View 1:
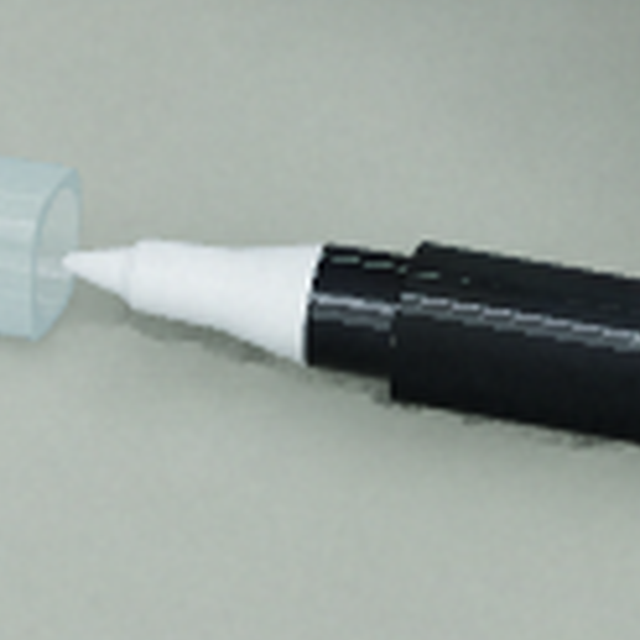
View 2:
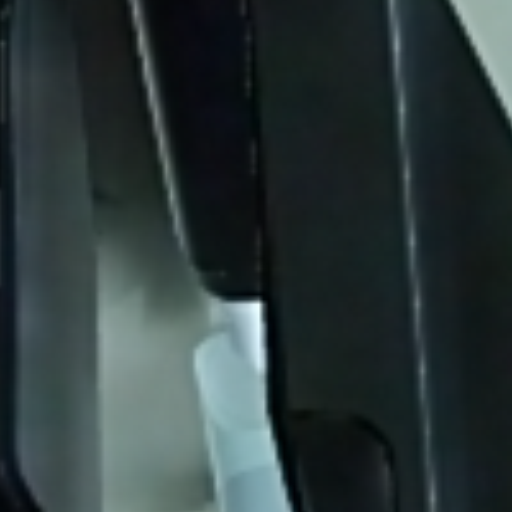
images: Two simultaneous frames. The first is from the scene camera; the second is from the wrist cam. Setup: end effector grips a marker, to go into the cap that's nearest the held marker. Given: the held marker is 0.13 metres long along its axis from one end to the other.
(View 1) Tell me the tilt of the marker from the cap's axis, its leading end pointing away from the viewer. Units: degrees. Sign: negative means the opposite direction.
-1

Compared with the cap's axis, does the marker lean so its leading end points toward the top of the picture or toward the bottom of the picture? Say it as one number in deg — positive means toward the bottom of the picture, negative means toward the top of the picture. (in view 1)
0
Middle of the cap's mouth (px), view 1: (57, 253)
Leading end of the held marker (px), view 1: (62, 260)
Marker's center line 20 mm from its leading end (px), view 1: (354, 311)
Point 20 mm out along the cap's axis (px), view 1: (348, 302)
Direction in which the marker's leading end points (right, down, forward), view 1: [-0.98, -0.17, 0.07]
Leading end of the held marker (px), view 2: (260, 367)
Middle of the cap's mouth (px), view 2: (259, 374)
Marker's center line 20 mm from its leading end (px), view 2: (241, 243)
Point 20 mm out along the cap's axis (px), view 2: (243, 251)
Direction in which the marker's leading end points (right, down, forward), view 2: [0.05, 0.56, 0.83]
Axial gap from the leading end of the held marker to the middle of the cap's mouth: 0 mm
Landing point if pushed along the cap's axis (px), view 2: (260, 370)
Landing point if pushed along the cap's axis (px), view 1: (55, 259)
